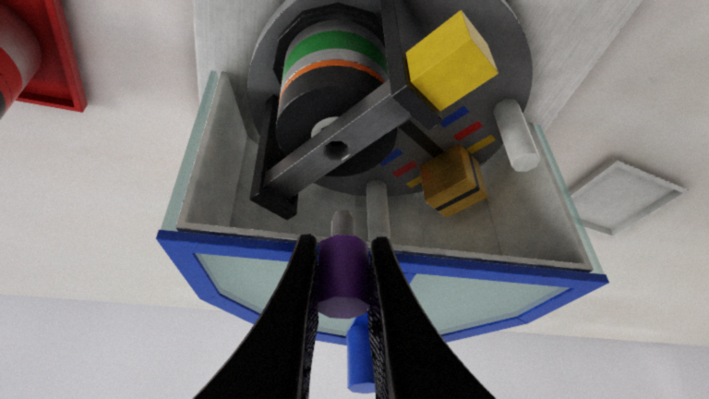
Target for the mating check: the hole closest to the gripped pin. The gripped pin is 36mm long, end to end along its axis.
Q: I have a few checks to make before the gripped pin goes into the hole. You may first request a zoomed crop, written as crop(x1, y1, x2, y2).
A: crop(210, 60, 460, 310)
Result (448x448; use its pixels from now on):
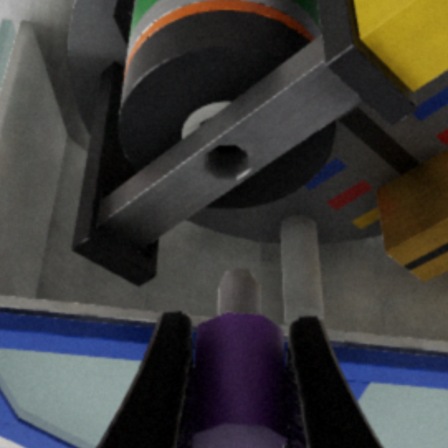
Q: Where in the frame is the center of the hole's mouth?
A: [227, 162]
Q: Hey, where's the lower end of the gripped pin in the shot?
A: [239, 275]
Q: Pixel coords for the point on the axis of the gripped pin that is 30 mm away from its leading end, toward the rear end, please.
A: [238, 412]
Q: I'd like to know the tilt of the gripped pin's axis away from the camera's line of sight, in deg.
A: 54 degrees
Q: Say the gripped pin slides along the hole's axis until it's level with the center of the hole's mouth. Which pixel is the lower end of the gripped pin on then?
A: [238, 155]
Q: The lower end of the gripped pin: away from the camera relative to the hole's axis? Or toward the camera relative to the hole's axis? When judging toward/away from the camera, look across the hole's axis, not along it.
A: Toward
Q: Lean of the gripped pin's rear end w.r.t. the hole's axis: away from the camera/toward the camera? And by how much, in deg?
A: Away, 1 degree
